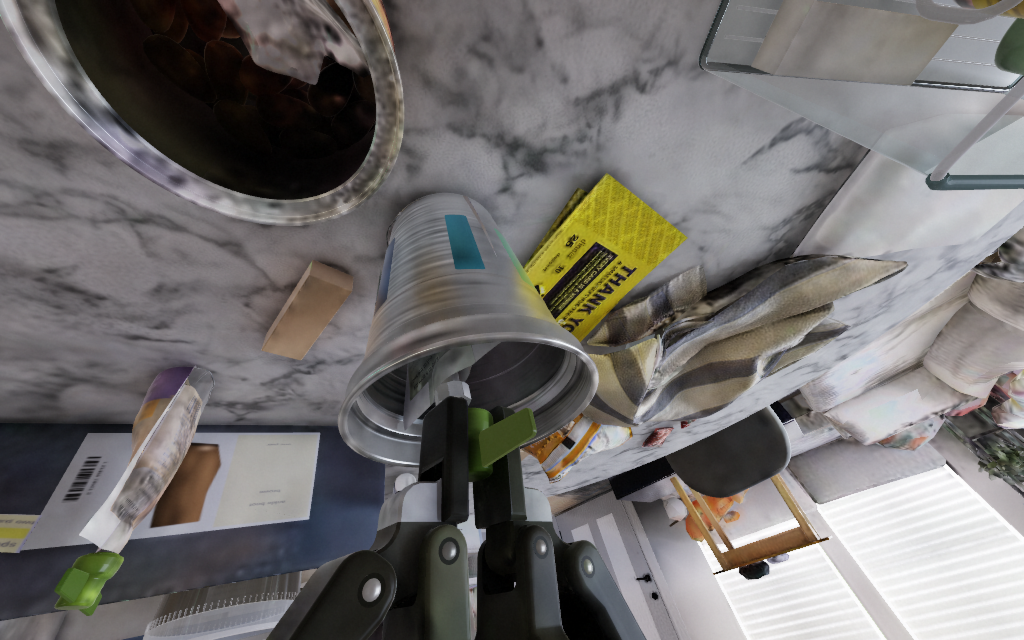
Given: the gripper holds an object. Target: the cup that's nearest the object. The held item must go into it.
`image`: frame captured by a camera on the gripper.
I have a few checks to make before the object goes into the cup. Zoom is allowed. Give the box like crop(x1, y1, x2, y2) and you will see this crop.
crop(180, 70, 750, 640)
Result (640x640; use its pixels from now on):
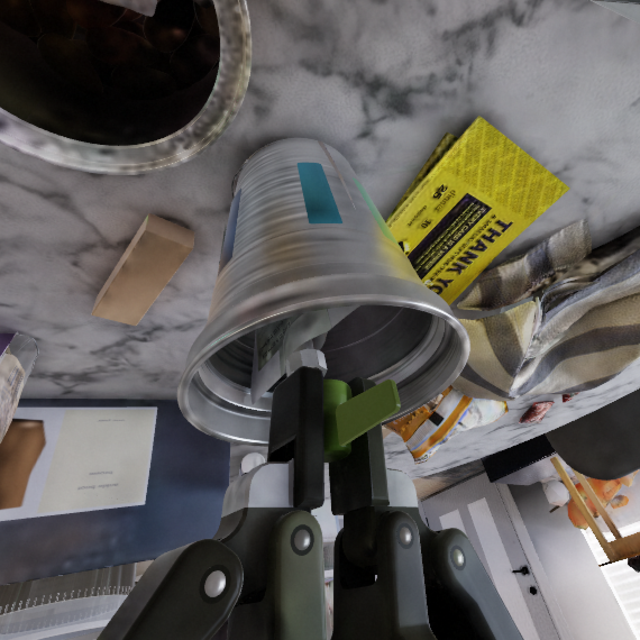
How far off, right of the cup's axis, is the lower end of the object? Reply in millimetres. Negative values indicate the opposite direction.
-4
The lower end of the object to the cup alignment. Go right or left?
right
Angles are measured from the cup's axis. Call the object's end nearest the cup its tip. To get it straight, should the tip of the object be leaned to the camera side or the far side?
Lean it 2° to the far side.
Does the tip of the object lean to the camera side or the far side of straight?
It leans to the camera side, by 2°.
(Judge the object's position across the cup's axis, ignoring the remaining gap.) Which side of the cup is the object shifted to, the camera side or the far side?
The camera side, 6 mm.
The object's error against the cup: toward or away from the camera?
Toward
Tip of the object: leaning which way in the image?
Right
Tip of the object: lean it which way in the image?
Left
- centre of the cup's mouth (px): (336, 388)
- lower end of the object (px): (323, 388)
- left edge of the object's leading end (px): (296, 392)
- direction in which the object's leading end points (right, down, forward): [-0.17, -0.76, 0.63]
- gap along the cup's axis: 2 mm
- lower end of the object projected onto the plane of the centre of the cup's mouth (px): (322, 382)
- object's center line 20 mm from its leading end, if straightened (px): (333, 448)
